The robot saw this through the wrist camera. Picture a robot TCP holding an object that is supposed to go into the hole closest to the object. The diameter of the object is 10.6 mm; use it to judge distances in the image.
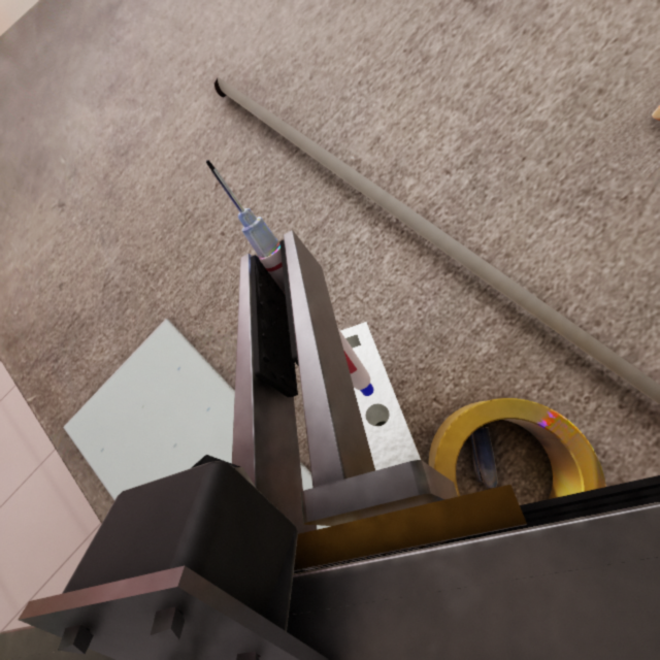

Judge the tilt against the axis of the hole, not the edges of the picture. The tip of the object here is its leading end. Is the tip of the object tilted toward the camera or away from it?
toward
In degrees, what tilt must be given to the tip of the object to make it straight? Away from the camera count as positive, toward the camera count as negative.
+16°
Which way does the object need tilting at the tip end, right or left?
Left
